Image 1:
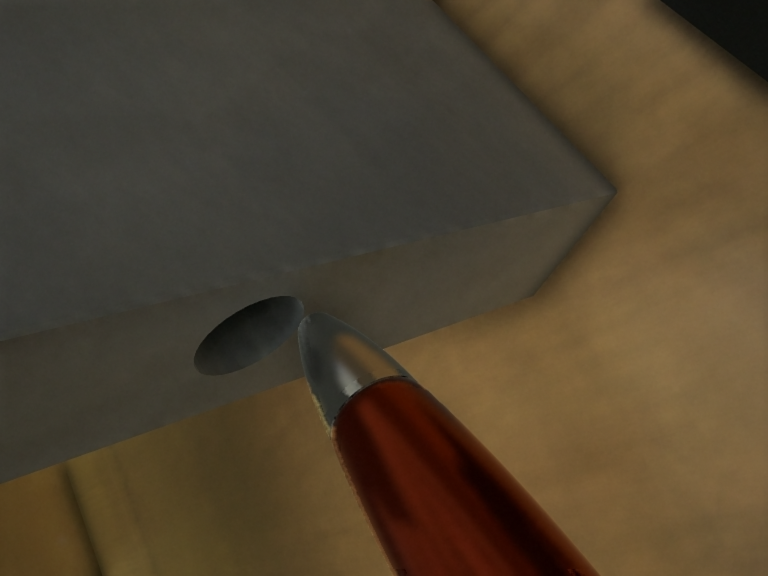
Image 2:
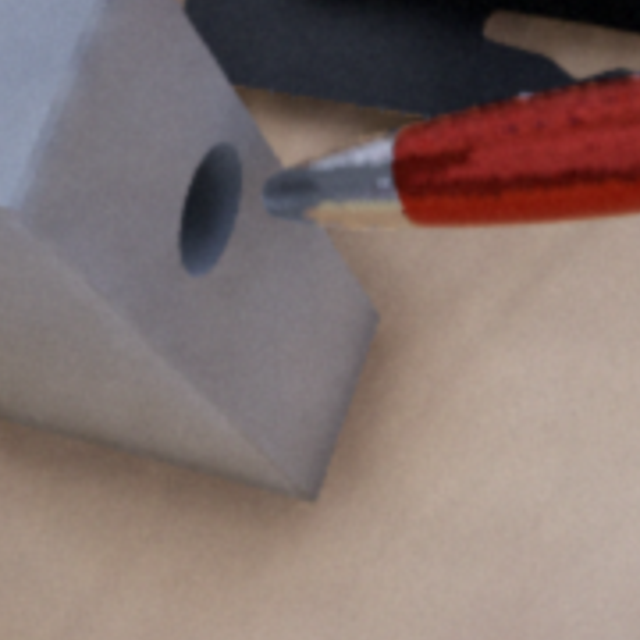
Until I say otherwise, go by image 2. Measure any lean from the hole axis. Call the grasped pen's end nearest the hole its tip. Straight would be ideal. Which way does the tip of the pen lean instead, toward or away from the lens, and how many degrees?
Away from the lens, 7.2°
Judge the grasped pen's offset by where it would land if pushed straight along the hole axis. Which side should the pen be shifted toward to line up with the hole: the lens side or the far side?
the lens side
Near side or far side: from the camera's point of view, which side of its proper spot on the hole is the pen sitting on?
Far side
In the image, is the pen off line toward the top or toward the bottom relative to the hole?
Toward the top
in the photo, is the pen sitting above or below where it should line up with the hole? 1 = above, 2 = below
1
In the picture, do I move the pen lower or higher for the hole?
Move it lower in the picture.
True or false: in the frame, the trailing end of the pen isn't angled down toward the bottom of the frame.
True
